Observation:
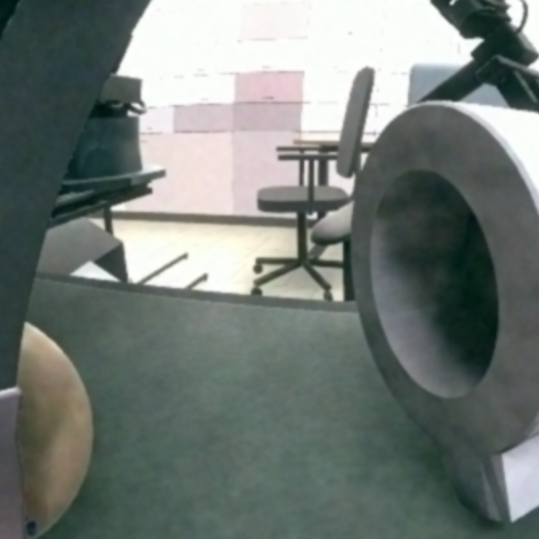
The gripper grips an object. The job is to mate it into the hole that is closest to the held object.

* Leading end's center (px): (83, 392)
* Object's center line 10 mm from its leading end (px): (36, 408)
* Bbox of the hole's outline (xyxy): [370, 169, 498, 397]
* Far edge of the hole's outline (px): (374, 299)
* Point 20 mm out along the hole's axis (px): (319, 304)
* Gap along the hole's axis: 63.2 mm
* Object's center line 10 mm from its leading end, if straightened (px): (34, 398)
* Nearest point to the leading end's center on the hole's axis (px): (61, 342)
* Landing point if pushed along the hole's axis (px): (408, 330)
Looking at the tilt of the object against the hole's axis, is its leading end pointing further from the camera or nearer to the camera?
Further
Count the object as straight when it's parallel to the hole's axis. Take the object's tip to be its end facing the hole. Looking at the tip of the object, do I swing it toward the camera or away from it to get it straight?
Toward
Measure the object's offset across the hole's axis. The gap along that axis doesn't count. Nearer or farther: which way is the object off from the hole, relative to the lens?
Farther
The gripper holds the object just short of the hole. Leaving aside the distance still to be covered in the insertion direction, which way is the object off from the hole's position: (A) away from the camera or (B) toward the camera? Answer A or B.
A
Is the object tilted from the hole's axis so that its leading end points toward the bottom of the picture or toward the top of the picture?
Up
